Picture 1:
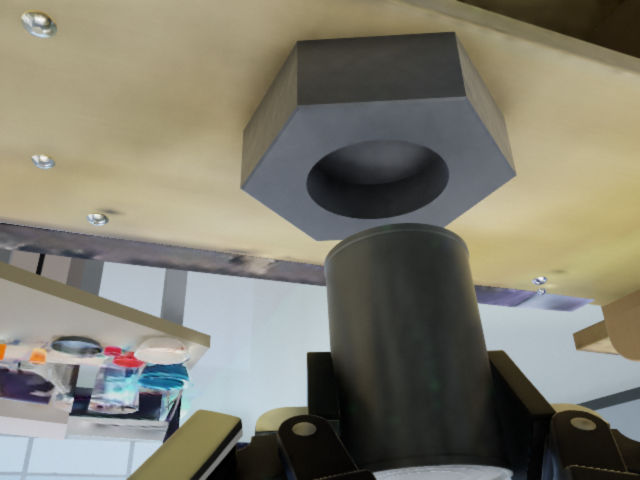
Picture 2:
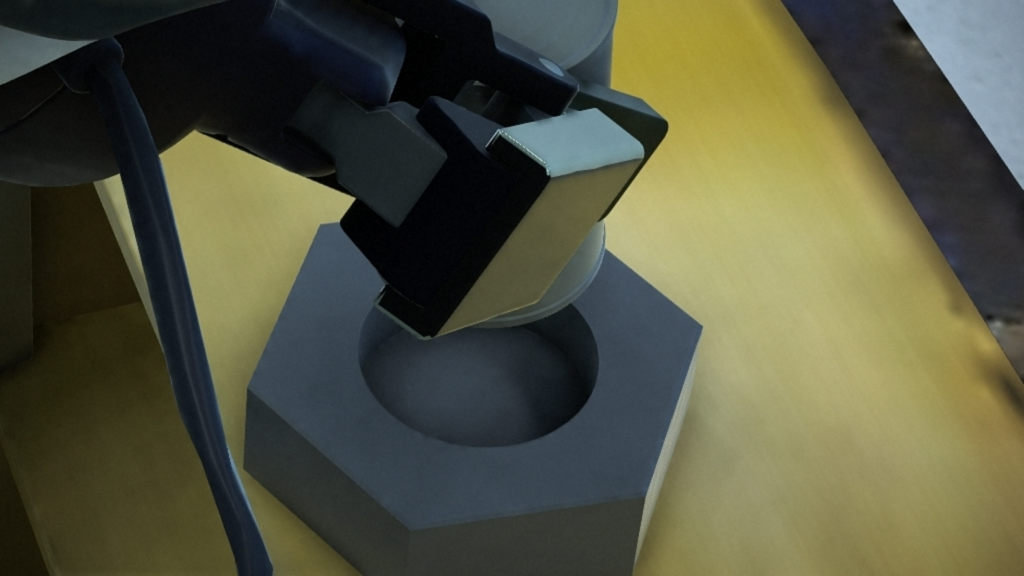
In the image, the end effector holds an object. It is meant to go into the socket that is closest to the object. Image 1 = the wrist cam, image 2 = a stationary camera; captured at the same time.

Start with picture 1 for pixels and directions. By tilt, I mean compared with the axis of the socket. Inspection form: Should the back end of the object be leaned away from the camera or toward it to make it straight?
The back end should be leaned 3.5° away from the camera.

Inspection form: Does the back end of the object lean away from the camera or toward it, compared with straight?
The back end leans 3.5° toward the camera.

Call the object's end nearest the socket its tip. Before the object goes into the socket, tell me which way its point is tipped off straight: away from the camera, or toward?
Away

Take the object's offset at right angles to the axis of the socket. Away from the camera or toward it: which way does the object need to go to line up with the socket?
toward

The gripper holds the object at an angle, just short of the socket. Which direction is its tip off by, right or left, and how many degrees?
Left, 2.0 degrees

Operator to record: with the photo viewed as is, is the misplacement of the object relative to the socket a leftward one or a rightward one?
Rightward
